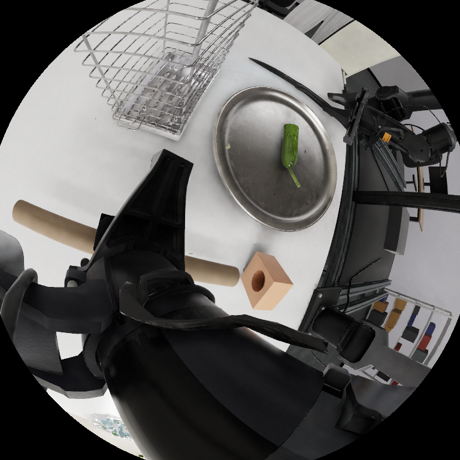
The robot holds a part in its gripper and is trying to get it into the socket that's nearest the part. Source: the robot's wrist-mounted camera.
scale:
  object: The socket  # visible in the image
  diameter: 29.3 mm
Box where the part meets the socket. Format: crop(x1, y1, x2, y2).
crop(170, 230, 280, 340)
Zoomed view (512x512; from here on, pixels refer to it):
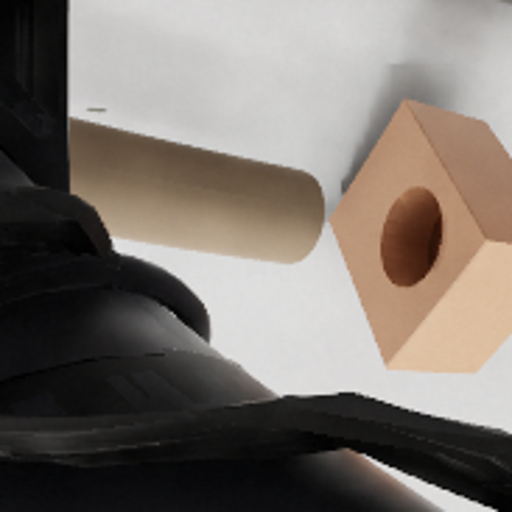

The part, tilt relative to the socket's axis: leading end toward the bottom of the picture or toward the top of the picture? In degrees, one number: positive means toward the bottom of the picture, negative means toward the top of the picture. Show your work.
Leading end at [301, 218]
50 mm back along its center line: [126, 185]
If it were straight, that would be at [121, 179]
The difference has a component of 5.1 px toward the bottom of the picture
At about 4.1 px/mm, that's 5.1 / 4.1 = 1.2 mm
Its back end leans asin(1.2 / 50) = 1° that way, so its leading end points toward the top of the picture
Final answer: -1

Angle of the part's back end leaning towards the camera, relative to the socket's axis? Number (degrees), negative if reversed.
+6

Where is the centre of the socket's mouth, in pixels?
[410, 236]

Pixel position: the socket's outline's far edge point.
[382, 232]

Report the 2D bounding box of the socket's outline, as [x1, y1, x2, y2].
[380, 186, 442, 287]

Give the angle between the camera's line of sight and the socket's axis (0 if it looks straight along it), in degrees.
55 degrees

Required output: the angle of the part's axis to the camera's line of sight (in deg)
57 degrees

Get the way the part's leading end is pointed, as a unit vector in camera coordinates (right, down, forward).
[0.84, 0.28, 0.47]

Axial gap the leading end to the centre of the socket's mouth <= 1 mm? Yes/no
no

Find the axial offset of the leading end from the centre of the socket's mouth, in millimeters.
33.3 mm

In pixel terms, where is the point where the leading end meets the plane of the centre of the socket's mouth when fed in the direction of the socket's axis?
[402, 237]

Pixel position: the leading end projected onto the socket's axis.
[307, 217]
